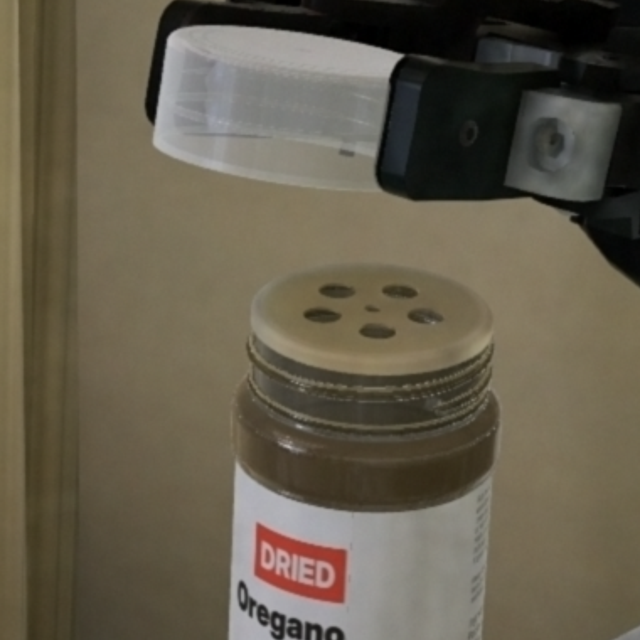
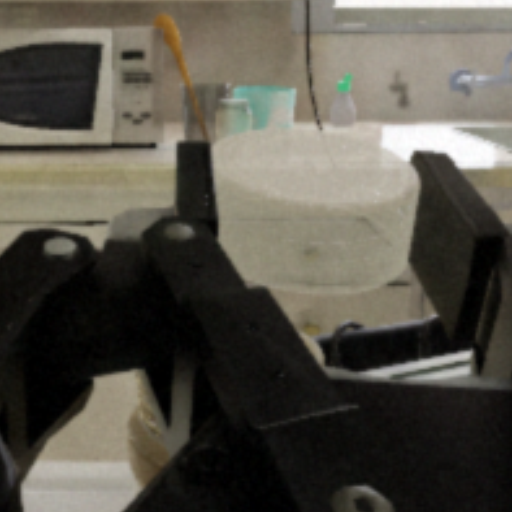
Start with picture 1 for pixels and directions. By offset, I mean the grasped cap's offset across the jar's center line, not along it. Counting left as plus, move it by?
-15 mm

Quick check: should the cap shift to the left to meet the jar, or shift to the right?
It should shift to the right.

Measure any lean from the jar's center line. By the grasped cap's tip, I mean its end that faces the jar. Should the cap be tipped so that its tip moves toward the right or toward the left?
Its tip should move toward the right.

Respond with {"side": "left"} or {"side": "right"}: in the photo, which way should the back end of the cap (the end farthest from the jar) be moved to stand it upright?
{"side": "left"}

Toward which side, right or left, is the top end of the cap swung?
right

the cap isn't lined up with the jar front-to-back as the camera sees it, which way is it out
back, away from the camera

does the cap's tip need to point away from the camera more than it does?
yes

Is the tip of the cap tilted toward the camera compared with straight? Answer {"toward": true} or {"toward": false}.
{"toward": true}

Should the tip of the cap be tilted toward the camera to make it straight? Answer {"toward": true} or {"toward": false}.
{"toward": false}
